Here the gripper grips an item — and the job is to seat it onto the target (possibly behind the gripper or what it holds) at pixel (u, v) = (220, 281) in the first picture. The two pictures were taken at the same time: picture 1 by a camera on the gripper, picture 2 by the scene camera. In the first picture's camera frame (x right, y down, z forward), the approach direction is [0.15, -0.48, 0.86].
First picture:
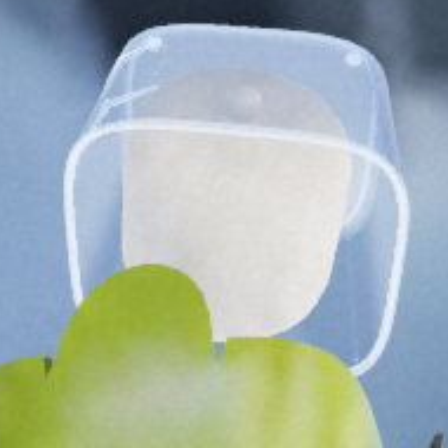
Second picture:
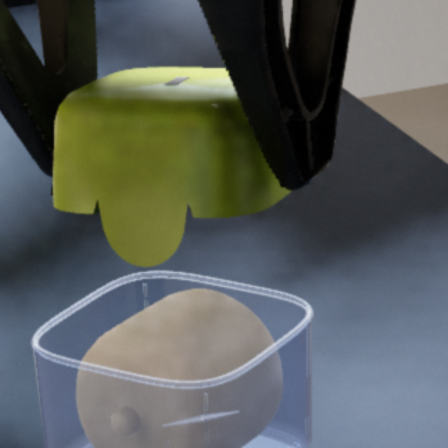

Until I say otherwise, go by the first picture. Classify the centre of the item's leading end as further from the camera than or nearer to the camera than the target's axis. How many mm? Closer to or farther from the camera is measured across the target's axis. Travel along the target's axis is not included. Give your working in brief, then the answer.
The first picture: leading end at (200, 377), target at (220, 281)
The second picture: leading end at (181, 239), target at (175, 308)
Let g be the gap along the axis, d the offset away from the first picture's camera, and s the offset to the right in the first picture
s ≈ -0.5 mm
In the first picture it looks 11.5 mm out along the axis: 0.72 g + 0.69 d = 11.5
In the second picture it looks 2.0 mm across the axis (right is positive): 0.63 d - 0.78 s = 2.0
Solving: g = 13.5 mm, d = 2.6 mm
Final answer: further, 2.6 mm

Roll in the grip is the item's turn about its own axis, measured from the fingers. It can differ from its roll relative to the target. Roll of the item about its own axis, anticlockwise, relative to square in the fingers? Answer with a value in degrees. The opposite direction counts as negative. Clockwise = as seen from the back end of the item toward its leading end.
+15

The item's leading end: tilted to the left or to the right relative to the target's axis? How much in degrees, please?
left, 5°

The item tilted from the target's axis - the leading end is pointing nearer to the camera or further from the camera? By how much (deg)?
nearer, 8°
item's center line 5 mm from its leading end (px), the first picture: (198, 417)
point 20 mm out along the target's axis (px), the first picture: (200, 411)
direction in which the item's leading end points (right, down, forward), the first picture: [0.08, -0.61, 0.79]
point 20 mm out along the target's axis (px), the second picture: (170, 212)
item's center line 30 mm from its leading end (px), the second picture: (176, 85)
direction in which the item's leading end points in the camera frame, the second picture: [0.03, 0.98, 0.21]
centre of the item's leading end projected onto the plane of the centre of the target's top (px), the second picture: (185, 305)
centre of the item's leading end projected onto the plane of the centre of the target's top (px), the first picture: (214, 293)

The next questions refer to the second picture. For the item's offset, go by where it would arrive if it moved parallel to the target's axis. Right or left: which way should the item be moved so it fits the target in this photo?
left

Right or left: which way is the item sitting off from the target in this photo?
right

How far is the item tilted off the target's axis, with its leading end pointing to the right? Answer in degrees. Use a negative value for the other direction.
-1

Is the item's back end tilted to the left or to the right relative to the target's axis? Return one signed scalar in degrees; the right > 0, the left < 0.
+1
